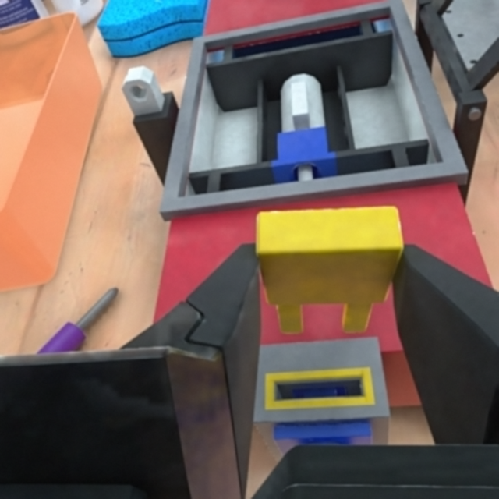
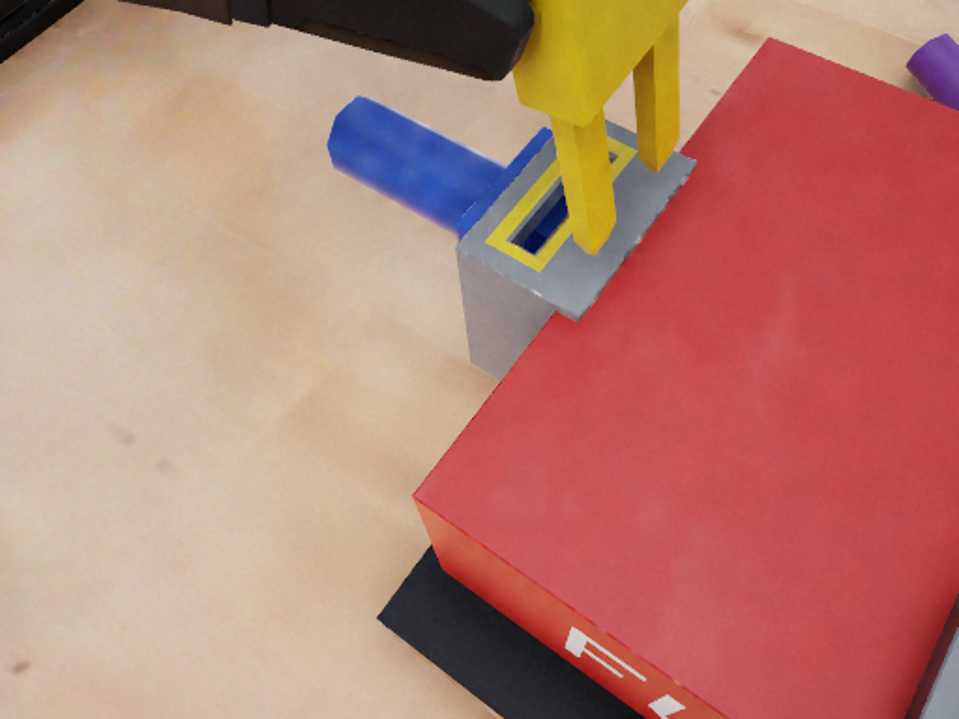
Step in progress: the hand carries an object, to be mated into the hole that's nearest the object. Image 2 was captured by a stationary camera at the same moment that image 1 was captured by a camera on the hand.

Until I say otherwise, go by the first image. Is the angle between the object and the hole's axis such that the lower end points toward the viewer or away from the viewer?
away

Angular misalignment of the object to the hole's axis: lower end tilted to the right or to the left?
left

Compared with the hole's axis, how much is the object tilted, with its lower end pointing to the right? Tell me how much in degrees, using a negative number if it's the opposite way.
-4

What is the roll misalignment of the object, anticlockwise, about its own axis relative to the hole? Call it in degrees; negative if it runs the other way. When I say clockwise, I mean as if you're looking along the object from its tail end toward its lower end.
-1

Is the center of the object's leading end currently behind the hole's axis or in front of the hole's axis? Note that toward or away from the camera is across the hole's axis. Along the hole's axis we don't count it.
behind

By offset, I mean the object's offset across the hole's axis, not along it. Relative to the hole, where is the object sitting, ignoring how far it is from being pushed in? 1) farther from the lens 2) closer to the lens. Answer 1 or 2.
1

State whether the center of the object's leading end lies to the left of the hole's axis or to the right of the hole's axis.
right

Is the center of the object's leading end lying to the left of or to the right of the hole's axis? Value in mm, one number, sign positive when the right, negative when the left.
5
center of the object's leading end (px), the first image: (322, 330)
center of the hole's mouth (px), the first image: (317, 388)
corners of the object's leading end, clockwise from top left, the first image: (284, 327), (360, 326), (361, 333), (284, 334)
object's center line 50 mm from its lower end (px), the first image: (326, 254)
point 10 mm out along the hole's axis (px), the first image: (314, 375)
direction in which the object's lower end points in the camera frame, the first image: [0.12, 0.50, 0.86]
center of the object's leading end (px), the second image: (629, 203)
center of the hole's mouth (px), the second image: (563, 195)
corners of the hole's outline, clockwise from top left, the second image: (588, 140), (618, 154), (535, 255), (505, 238)
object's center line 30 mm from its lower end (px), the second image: (616, 60)
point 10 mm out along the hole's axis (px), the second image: (566, 157)
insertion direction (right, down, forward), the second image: [0.05, 0.47, 0.88]
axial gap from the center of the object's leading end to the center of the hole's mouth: 11 mm
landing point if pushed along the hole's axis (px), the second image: (621, 242)
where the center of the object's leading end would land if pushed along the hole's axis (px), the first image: (325, 345)
